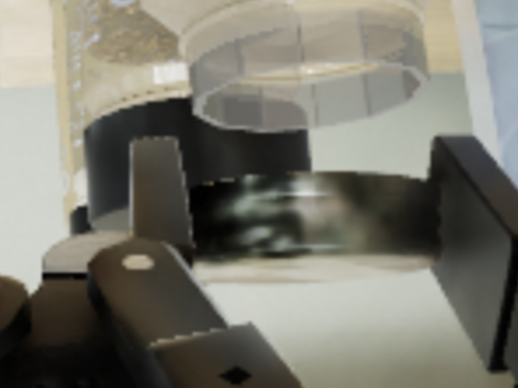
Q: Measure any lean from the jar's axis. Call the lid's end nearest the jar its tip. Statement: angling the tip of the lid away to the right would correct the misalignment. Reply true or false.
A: false
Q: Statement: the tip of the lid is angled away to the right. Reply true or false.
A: true
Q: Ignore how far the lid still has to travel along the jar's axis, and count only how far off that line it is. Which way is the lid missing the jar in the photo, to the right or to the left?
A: It's missing it to the left.
